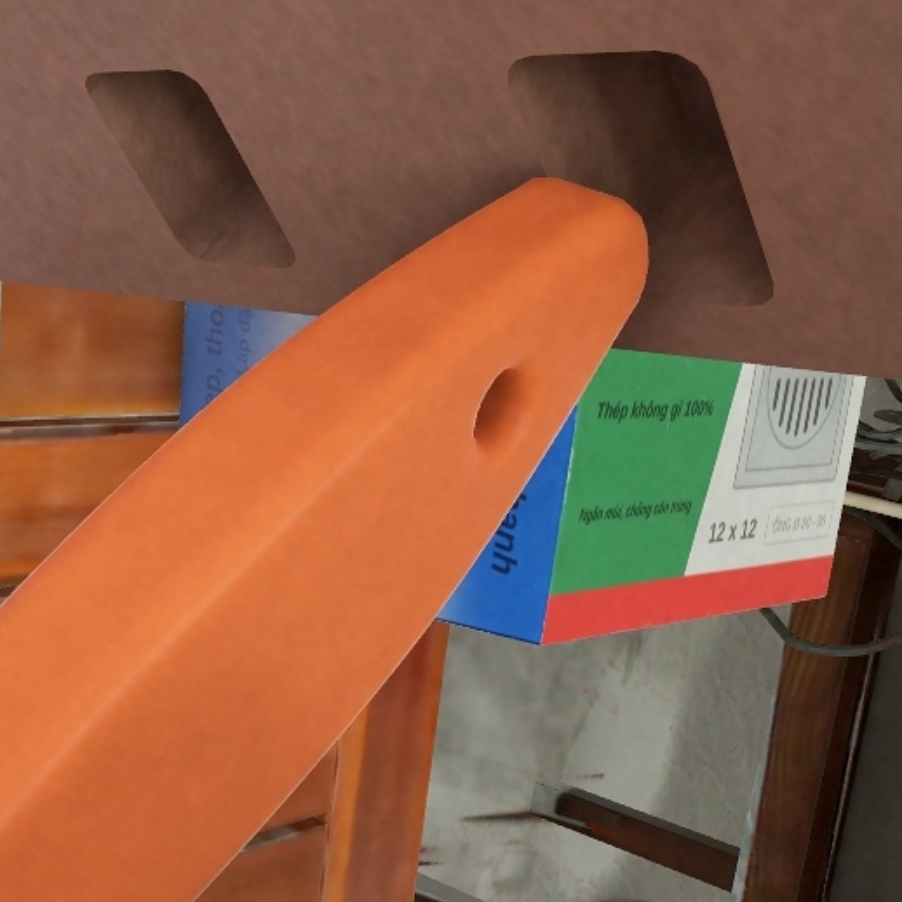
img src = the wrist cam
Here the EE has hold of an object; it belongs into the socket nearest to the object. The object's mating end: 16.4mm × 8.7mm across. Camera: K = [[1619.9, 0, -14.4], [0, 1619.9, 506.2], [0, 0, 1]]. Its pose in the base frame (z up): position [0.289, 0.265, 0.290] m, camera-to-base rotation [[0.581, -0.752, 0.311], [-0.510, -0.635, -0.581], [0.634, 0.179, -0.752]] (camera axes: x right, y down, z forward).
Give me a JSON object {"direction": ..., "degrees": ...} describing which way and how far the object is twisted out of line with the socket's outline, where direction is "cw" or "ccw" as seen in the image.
{"direction": "cw", "degrees": 10.3}

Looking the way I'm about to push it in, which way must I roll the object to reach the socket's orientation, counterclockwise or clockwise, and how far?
Counterclockwise, 10.3°.

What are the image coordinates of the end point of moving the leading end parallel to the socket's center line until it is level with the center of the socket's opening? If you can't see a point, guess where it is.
(616, 201)

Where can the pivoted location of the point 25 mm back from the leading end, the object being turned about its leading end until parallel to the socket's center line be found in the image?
(406, 517)

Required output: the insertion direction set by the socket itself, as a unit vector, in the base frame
[1.00, 0.00, 0.00]

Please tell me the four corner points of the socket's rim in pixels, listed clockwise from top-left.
(496, 56), (697, 48), (782, 310), (595, 294)

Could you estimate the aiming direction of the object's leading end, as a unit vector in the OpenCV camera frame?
[0.69, -0.70, 0.18]

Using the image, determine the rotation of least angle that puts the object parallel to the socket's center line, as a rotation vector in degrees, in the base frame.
[0, 10, 1]

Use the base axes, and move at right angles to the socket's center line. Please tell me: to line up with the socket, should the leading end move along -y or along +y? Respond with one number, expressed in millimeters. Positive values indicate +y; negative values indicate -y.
1.5

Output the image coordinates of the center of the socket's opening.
(641, 184)

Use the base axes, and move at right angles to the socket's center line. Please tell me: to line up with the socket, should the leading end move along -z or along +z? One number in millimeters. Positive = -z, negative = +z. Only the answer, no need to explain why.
-2.1

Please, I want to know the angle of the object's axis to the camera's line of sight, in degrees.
58.2 degrees

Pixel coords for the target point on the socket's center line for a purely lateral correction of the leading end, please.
(631, 199)

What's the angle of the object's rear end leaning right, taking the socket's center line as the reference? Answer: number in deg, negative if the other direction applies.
-8.4

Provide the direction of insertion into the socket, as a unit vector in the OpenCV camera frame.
[0.58, -0.75, 0.31]

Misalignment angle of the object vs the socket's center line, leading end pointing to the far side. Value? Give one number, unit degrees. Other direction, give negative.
-5.8

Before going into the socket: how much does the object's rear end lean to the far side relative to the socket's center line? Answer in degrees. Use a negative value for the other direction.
5.8

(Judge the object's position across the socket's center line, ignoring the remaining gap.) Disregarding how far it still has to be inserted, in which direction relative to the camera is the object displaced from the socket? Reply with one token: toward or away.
away

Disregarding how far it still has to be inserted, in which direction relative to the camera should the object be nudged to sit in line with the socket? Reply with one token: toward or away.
toward

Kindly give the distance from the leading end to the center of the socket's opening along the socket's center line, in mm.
1.3 mm

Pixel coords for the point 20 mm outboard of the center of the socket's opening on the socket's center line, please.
(482, 424)
